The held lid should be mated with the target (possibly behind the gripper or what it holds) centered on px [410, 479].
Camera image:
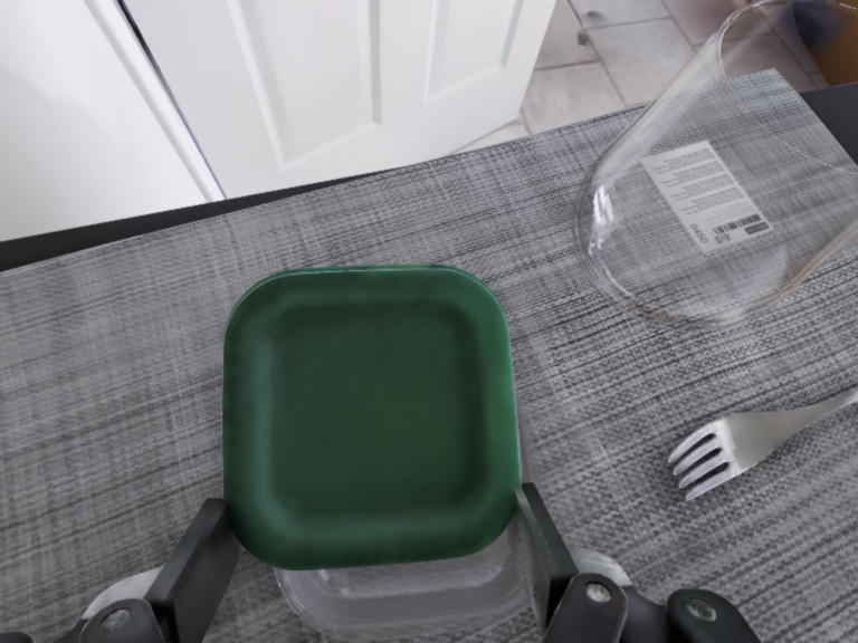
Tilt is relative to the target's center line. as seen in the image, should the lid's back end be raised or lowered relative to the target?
it should be raised.
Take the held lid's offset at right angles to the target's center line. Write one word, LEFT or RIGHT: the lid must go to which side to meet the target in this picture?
RIGHT
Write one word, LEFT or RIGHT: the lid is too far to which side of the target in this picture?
LEFT
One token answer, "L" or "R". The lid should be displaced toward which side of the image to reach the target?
R
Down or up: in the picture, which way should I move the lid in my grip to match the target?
down
